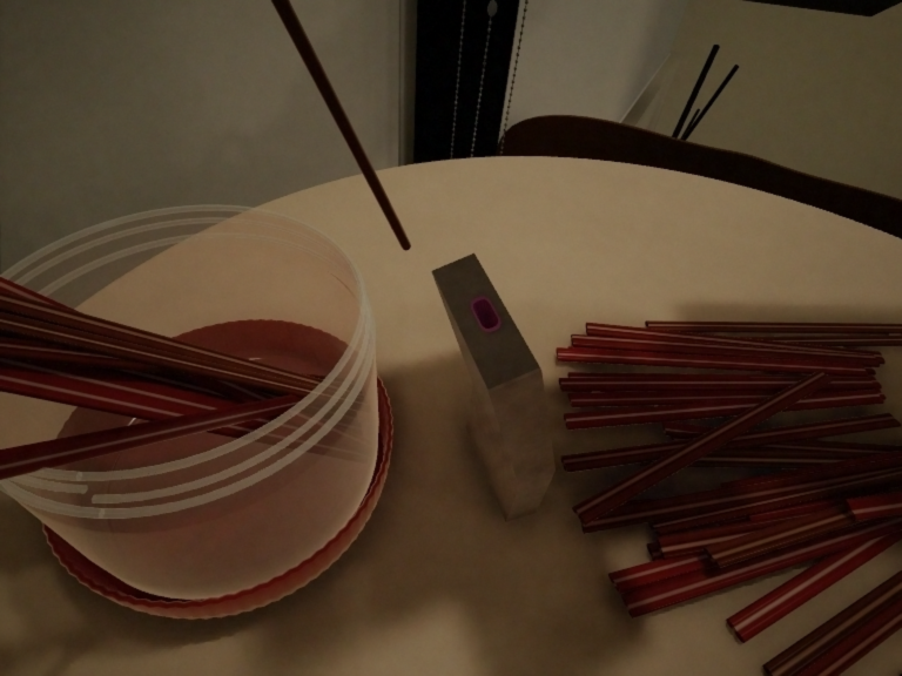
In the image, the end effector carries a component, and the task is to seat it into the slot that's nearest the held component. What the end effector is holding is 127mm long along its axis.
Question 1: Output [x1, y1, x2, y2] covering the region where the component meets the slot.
[290, 120, 570, 400]
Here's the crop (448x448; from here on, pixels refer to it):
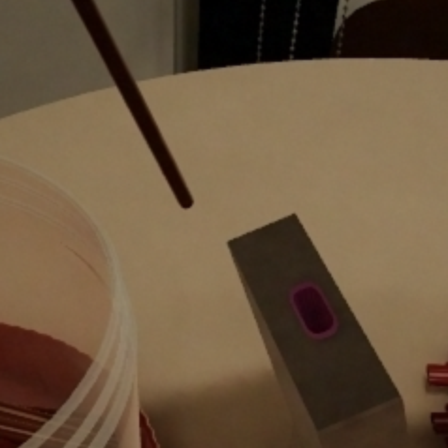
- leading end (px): (181, 191)
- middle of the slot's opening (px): (313, 309)
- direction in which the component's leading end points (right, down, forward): [0.29, 0.55, 0.78]
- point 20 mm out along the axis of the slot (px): (282, 196)
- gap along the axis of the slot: 21.9 mm
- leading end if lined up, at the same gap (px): (279, 183)
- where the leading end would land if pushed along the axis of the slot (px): (231, 313)
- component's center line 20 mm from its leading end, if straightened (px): (114, 26)
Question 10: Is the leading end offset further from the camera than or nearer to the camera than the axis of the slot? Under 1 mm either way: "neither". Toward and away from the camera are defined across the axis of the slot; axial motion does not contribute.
further
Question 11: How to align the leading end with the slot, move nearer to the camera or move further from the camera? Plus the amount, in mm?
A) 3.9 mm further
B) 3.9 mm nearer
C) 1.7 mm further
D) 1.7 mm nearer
B
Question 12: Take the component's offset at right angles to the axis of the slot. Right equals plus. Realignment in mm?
10.1 mm
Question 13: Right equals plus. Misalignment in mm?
-10.1 mm
